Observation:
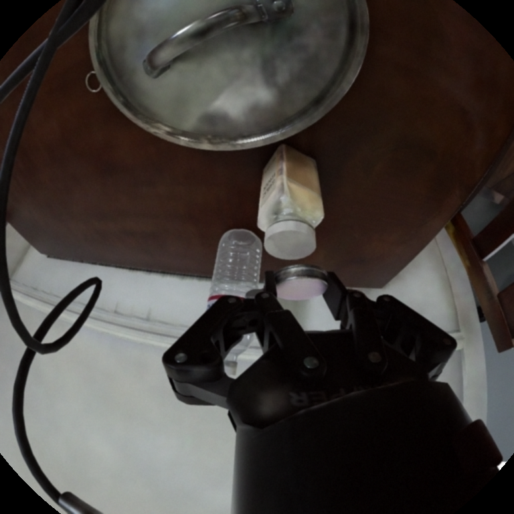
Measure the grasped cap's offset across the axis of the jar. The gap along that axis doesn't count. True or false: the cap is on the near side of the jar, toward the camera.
False
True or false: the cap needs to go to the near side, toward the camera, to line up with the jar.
True
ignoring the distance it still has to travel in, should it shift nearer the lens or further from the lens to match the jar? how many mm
nearer the lens, 19.3 mm
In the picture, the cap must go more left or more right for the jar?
More left
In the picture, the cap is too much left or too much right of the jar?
Too much right
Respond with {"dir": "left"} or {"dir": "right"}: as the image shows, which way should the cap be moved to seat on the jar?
{"dir": "left"}
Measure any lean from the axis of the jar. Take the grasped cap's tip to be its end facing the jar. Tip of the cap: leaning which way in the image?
Left
